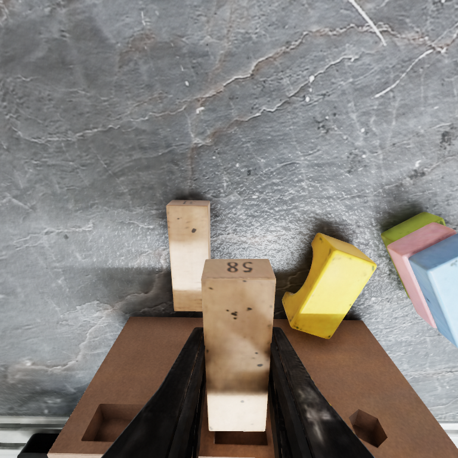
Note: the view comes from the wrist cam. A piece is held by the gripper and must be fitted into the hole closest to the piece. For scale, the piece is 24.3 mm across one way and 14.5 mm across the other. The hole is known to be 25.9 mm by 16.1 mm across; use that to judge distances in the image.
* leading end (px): (236, 413)
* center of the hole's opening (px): (241, 424)
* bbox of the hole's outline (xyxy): [213, 406, 271, 445]
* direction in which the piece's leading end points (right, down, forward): [0.00, 0.94, 0.33]
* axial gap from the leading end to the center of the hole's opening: 9.9 mm
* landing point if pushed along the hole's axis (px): (236, 427)
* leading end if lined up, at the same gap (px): (242, 410)

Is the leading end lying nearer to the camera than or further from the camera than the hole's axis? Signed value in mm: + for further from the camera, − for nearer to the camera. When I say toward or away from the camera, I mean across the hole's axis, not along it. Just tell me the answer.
-1.7

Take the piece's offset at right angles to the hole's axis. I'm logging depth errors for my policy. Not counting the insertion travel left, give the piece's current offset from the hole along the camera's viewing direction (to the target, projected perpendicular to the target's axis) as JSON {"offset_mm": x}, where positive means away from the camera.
{"offset_mm": -1.7}

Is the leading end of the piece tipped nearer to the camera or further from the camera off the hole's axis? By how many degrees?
nearer, 0.2 degrees

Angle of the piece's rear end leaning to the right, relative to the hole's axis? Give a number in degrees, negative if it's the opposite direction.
-0.7

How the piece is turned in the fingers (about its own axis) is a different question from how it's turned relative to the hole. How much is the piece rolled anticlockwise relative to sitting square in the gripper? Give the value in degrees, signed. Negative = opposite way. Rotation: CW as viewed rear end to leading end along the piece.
1.4
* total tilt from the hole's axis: 0.8 degrees
